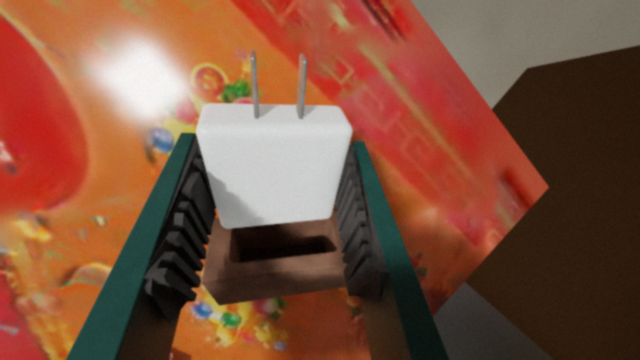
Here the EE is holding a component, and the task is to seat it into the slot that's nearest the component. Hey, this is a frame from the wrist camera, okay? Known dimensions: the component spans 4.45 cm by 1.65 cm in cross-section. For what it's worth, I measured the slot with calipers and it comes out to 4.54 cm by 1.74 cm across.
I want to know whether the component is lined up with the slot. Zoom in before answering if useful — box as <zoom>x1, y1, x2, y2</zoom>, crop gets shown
<zoom>180, 10, 470, 300</zoom>
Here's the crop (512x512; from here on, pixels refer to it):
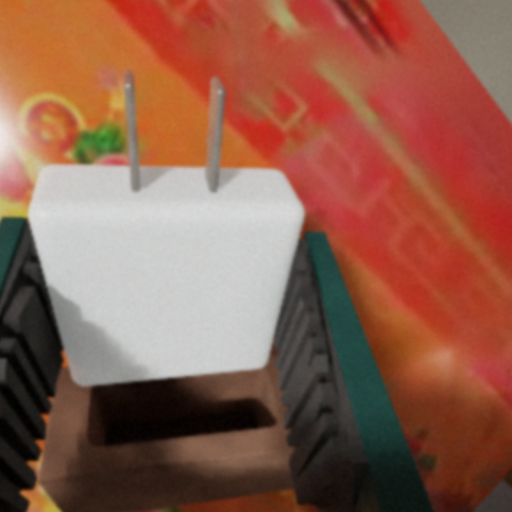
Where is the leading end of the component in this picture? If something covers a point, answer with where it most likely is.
[173, 355]
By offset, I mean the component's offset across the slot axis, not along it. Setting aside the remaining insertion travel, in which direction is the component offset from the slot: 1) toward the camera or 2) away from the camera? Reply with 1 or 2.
2
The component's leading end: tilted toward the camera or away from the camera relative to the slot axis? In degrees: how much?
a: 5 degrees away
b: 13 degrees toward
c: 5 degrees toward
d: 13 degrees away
c
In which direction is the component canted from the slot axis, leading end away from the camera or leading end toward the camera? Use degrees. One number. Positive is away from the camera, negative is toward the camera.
-5
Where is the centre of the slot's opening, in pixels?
[185, 402]
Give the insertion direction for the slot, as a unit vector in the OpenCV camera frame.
[-0.12, 0.66, 0.74]
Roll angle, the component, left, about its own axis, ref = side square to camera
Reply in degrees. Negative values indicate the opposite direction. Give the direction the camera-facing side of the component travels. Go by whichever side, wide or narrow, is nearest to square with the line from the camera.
-5
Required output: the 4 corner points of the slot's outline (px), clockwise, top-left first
[91, 380], [267, 365], [281, 426], [85, 448]
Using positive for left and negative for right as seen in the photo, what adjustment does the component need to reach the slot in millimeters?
-2.8 mm
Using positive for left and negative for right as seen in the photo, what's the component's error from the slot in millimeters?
+2.8 mm
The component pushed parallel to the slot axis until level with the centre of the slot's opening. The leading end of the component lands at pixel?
[173, 374]
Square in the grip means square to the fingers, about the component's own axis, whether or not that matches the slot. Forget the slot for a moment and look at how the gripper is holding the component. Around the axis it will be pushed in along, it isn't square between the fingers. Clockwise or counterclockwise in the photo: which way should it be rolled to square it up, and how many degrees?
clockwise, 6 degrees
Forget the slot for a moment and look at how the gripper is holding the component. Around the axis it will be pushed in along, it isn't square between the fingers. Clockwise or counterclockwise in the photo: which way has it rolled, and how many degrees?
counterclockwise, 6 degrees
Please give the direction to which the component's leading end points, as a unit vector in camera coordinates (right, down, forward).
[-0.12, 0.73, 0.67]
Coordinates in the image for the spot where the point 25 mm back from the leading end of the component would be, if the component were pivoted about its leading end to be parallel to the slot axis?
[171, 283]
